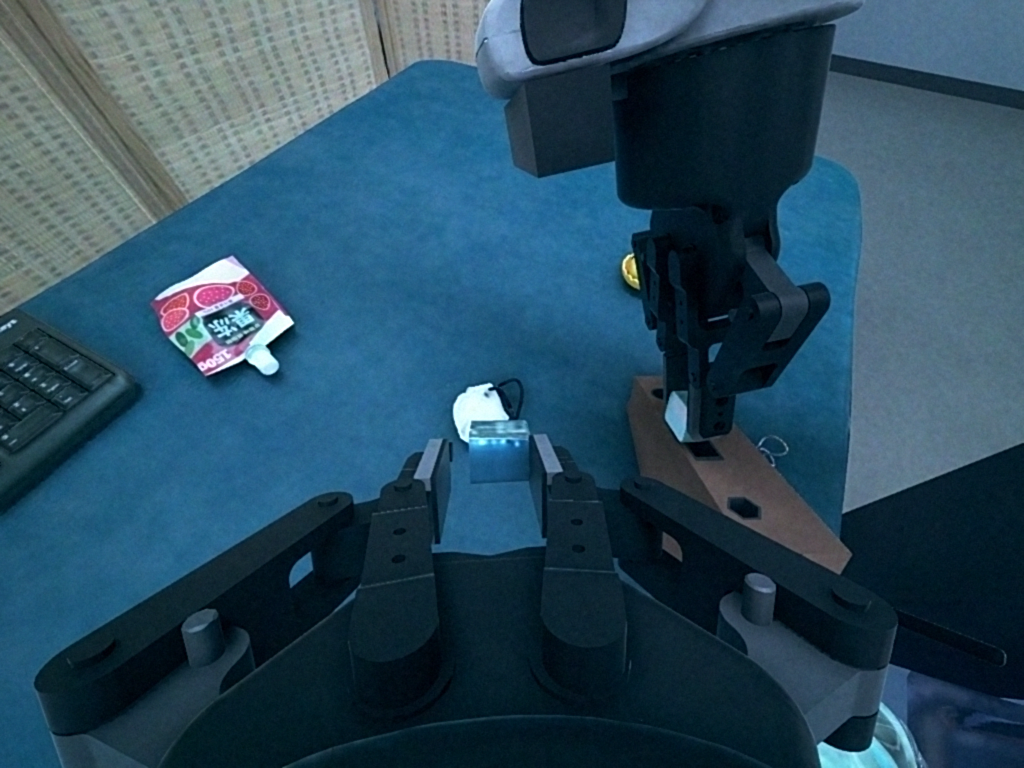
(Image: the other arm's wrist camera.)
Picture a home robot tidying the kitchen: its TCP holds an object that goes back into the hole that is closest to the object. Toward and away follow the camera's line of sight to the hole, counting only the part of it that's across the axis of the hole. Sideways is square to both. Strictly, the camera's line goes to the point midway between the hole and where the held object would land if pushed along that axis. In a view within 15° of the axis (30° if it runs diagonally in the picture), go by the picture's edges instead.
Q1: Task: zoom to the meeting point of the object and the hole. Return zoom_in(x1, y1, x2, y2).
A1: zoom_in(630, 380, 760, 510)
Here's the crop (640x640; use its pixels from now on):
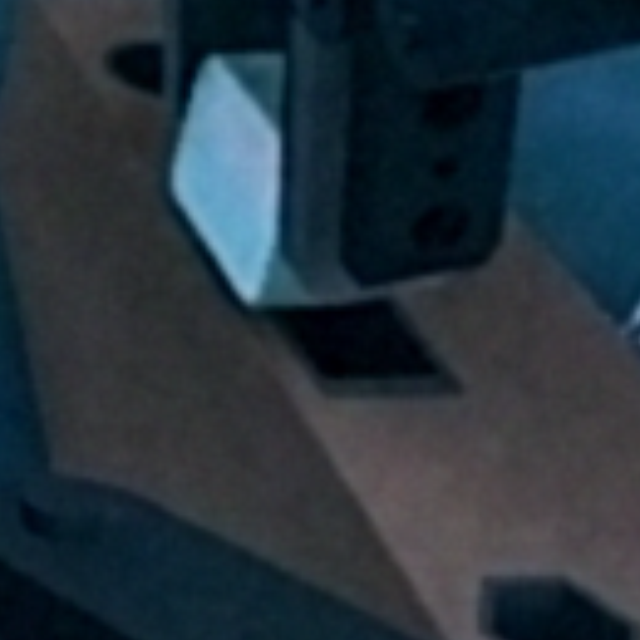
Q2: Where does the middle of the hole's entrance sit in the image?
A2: (323, 295)
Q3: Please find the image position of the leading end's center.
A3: (246, 244)
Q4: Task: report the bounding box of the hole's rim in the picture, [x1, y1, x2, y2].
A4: [218, 220, 441, 378]
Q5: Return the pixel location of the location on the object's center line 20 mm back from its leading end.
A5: (282, 109)
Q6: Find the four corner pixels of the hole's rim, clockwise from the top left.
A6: (218, 222), (324, 220), (441, 376), (322, 378)
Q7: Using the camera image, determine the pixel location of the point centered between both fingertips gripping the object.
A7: (319, 143)
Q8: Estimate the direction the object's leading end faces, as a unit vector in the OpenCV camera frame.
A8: [0.00, 0.86, 0.52]
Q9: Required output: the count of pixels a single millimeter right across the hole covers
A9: 9.1
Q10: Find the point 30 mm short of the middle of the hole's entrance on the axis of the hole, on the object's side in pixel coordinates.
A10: (382, 83)
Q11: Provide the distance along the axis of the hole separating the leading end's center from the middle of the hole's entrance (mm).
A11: 4 mm
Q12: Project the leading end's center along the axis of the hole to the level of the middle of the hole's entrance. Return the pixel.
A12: (240, 268)
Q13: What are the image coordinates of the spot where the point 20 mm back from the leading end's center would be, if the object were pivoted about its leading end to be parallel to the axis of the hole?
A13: (281, 106)
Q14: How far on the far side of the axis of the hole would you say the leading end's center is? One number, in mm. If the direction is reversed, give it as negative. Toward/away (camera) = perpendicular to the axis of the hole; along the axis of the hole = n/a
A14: +1
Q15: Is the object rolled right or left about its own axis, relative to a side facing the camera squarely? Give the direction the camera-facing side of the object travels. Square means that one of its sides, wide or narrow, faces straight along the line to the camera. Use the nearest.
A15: right
